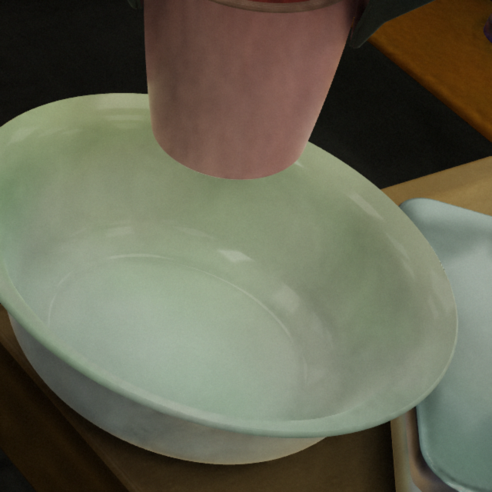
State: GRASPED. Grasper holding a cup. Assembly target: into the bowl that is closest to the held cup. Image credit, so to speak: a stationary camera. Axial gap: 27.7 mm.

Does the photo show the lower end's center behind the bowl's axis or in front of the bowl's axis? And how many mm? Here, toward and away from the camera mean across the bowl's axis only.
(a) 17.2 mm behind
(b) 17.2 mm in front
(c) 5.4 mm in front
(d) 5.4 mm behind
a
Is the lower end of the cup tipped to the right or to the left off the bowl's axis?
Right
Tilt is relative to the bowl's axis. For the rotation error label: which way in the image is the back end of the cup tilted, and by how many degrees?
Left, 9°
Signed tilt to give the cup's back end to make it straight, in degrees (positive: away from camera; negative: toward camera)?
+6°
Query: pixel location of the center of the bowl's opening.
[218, 243]
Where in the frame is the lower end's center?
[228, 133]
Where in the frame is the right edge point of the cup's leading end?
[303, 151]
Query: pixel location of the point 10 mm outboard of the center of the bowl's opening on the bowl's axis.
[228, 218]
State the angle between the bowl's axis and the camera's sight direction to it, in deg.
55°
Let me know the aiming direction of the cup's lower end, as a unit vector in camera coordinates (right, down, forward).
[-0.13, 0.74, 0.66]
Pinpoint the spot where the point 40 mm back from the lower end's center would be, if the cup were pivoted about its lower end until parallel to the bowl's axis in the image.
[270, 22]
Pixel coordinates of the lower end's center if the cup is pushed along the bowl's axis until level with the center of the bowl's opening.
[201, 203]
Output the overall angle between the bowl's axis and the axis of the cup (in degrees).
11°
